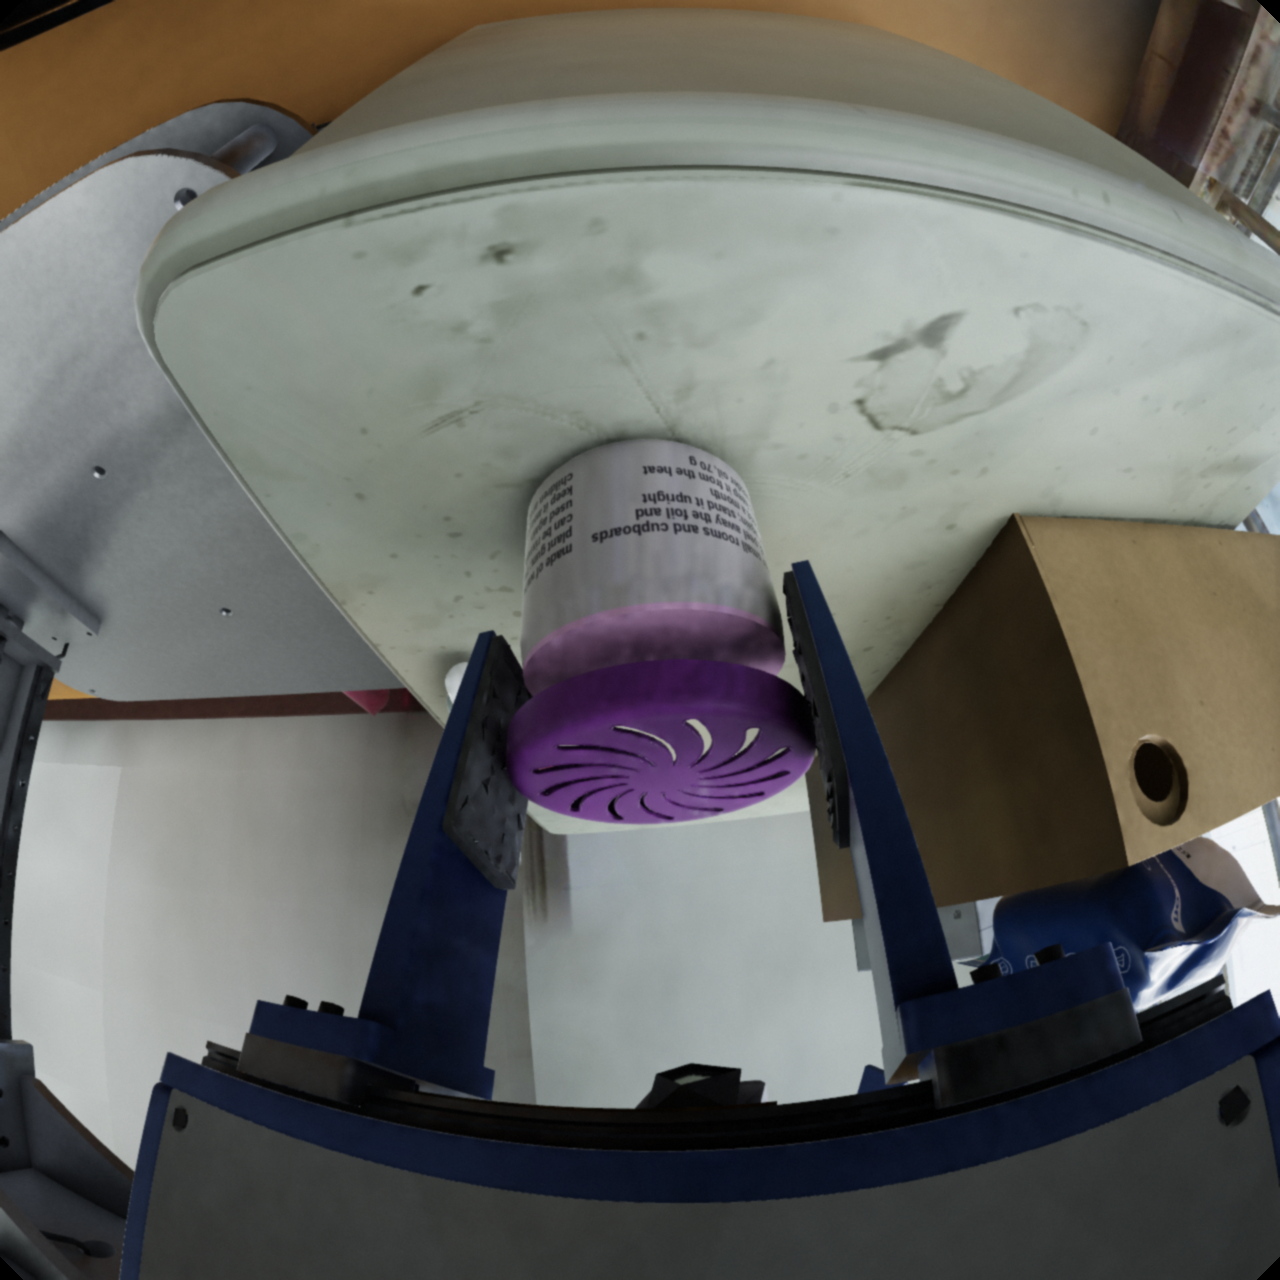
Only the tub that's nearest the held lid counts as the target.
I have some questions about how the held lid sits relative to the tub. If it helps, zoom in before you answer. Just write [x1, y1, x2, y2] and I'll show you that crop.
[400, 430, 930, 960]
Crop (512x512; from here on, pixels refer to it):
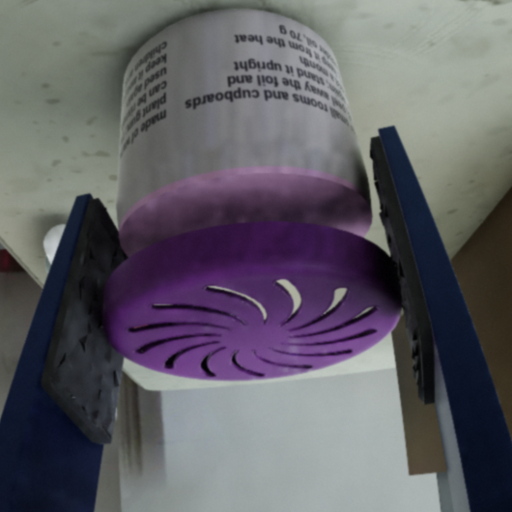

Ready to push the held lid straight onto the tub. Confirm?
No. Swing the held lid's tail end 7° farther from the camera, pivoting on its leading end. Then push it straight on.
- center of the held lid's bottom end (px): (251, 301)
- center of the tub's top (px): (246, 238)
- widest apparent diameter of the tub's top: 252 px
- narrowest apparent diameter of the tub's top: 107 px
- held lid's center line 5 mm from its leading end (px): (253, 323)
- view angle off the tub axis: 66°
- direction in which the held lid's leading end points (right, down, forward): [-0.05, -0.82, 0.57]
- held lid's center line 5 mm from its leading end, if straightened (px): (253, 324)
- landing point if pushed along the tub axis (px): (245, 237)
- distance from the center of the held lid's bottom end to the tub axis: 0.6 mm
